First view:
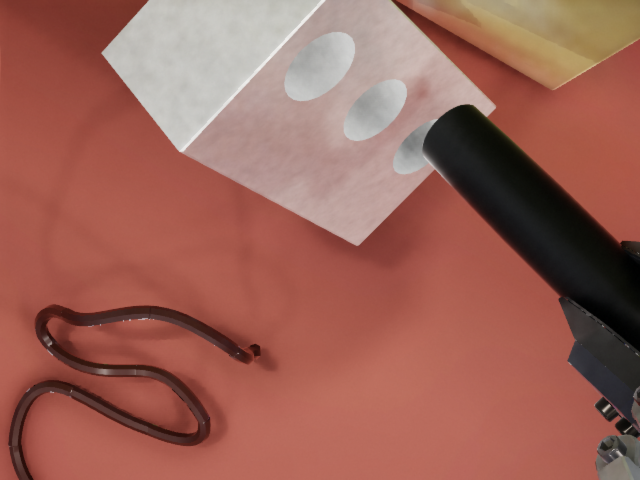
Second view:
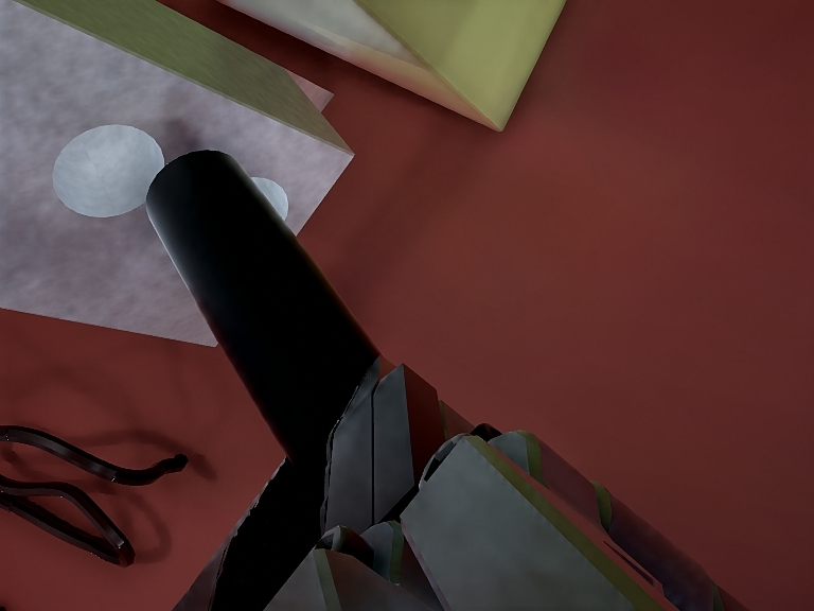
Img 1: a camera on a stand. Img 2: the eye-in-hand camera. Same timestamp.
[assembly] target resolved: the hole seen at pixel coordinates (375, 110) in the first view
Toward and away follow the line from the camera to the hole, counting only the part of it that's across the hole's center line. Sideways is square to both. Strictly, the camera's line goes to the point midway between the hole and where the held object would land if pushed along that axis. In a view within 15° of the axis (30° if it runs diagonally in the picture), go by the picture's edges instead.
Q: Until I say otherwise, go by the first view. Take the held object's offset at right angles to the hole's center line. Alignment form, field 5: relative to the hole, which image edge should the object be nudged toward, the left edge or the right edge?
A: Left edge
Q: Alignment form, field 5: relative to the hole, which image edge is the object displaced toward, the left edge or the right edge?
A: Right edge
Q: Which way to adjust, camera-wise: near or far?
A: Near.
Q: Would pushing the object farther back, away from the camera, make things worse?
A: Yes
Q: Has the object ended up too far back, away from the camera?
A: Yes
